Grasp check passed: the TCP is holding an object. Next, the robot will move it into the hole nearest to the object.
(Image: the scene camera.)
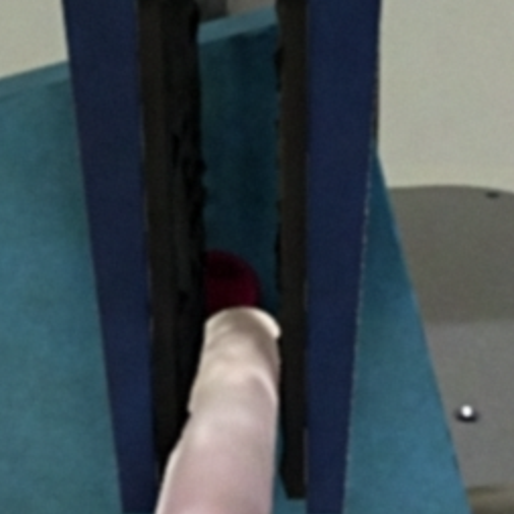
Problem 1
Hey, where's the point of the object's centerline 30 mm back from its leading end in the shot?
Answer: [217, 487]
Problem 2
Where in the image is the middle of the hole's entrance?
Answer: [209, 296]
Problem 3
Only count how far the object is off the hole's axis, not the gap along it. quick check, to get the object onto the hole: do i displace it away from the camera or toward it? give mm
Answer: toward the camera, 3 mm
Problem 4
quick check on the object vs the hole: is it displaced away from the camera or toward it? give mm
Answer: away from the camera, 3 mm
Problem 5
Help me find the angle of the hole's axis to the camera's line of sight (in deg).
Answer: 23 degrees
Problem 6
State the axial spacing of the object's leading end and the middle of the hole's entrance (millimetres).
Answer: 6 mm
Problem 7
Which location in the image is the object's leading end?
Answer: [239, 342]
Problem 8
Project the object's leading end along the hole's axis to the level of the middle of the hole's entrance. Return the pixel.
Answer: [242, 323]
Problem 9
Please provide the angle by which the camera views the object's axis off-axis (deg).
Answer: 27 degrees
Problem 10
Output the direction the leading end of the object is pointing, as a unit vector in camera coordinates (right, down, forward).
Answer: [0.01, -0.24, 0.97]
